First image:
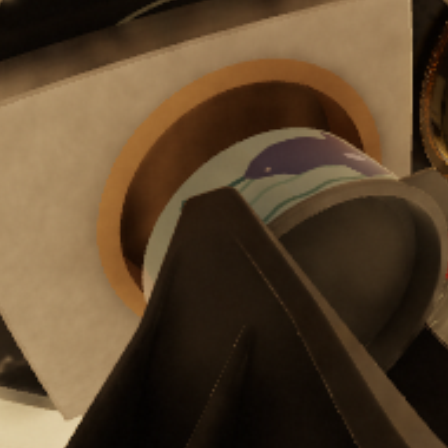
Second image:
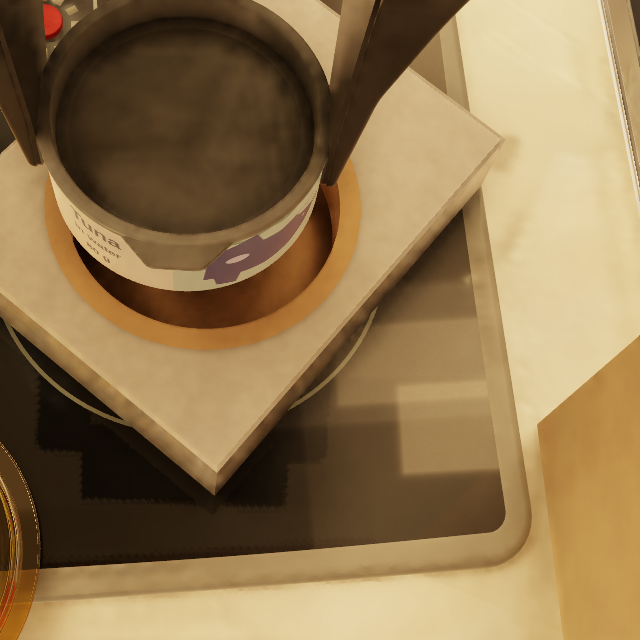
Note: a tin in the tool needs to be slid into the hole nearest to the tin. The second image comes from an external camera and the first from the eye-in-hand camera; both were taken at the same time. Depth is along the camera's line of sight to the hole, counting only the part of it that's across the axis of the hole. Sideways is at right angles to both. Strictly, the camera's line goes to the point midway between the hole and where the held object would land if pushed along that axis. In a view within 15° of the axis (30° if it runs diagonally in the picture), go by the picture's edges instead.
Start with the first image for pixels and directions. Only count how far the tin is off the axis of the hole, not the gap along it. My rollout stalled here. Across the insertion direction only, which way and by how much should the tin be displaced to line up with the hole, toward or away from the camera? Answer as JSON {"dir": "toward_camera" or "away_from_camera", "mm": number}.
{"dir": "toward_camera", "mm": 5.6}
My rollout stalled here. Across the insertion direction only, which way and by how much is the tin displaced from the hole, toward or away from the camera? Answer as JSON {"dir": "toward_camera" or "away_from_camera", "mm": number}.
{"dir": "away_from_camera", "mm": 5.6}
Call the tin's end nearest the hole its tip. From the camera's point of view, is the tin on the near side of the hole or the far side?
The far side.
